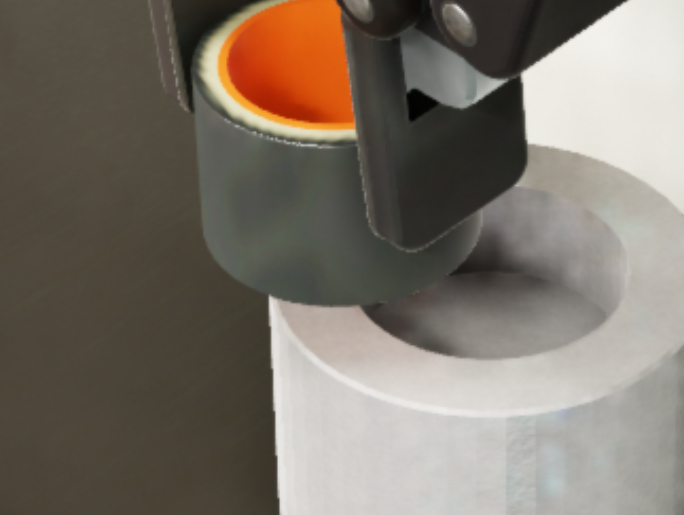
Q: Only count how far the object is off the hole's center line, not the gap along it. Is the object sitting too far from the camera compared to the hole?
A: No
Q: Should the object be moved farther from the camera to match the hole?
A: Yes
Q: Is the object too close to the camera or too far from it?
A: Too close
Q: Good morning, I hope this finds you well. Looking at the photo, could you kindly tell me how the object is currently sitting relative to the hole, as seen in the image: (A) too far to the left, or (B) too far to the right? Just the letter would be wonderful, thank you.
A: A
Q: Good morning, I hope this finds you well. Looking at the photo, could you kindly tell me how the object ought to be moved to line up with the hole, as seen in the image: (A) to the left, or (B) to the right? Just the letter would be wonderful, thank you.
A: B
